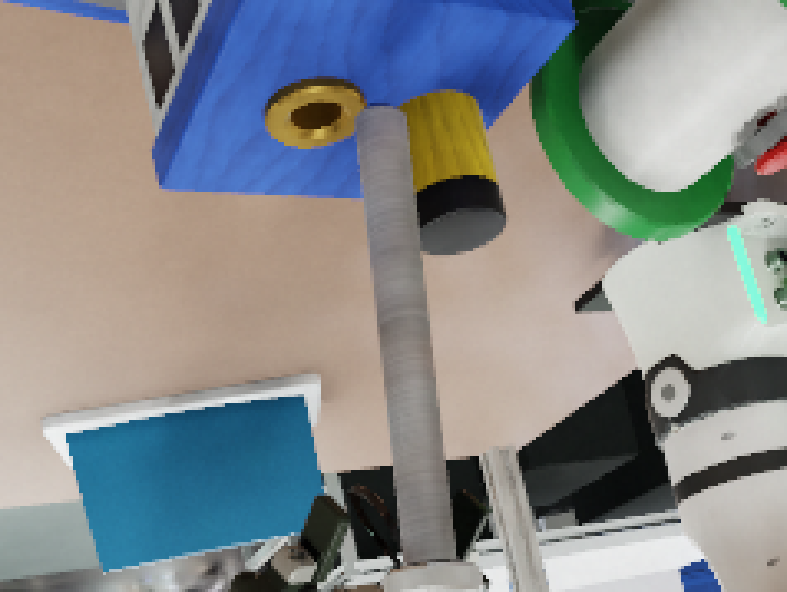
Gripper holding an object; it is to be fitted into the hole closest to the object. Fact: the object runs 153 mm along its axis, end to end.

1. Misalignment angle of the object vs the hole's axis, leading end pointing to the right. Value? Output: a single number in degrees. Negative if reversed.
7

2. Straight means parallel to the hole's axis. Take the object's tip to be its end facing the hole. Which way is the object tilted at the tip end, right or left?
Right

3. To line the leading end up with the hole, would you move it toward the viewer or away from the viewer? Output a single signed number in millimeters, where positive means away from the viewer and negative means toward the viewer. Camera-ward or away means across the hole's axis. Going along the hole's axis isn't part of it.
10

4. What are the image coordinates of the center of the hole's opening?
[317, 120]

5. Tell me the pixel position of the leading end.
[379, 109]

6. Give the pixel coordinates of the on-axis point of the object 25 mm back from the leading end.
[396, 266]

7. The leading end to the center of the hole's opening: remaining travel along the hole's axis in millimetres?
6 mm

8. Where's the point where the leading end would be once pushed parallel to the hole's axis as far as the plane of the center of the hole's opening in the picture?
[370, 73]
